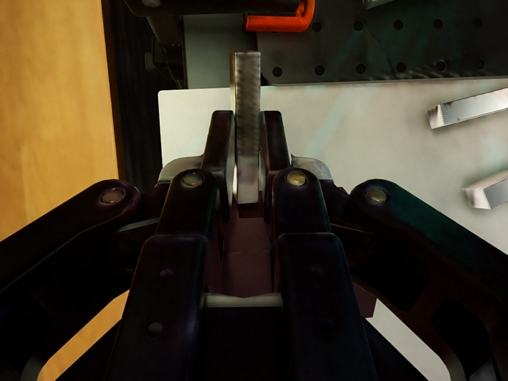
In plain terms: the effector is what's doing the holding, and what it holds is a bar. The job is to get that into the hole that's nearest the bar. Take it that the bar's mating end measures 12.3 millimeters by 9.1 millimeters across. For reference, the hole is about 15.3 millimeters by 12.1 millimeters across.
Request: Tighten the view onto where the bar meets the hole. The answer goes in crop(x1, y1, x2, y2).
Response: crop(170, 100, 350, 280)
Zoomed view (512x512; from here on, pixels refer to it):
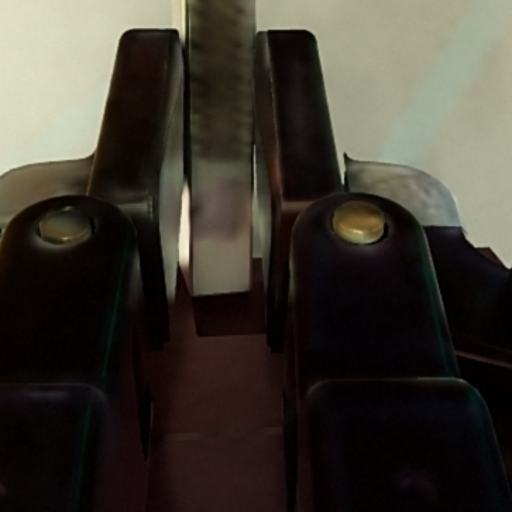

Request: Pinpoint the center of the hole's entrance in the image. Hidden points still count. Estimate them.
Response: (235, 307)

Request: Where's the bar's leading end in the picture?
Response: (214, 279)

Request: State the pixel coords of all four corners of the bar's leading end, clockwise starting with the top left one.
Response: (178, 265), (237, 260), (252, 294), (190, 300)

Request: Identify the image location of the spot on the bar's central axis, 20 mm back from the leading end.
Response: (213, 151)

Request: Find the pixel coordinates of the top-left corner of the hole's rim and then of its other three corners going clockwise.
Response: (189, 285), (269, 281), (285, 332), (196, 337)

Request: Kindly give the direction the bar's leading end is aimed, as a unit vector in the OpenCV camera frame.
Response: [0.00, 0.90, 0.44]

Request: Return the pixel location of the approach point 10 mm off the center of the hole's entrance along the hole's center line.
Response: (235, 244)

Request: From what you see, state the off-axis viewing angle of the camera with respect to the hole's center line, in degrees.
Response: 61

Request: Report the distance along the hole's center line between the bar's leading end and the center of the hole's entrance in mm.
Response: 1.4 mm

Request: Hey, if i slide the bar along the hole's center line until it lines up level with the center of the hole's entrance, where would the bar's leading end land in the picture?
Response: (214, 287)

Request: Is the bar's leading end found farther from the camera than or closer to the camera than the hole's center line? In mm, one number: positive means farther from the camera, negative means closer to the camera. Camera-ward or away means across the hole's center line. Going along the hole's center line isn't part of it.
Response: 6.1

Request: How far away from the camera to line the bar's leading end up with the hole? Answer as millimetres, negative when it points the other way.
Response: -6.1

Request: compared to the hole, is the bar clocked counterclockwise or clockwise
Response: counterclockwise

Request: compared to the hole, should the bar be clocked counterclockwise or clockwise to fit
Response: clockwise

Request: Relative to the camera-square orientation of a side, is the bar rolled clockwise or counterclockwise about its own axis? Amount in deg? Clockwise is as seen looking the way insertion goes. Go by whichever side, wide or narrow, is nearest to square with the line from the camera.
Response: 10 degrees counterclockwise

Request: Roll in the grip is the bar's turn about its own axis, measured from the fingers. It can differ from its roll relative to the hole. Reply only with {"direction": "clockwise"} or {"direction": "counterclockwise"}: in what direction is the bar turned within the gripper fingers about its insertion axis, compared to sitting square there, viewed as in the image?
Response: {"direction": "counterclockwise"}
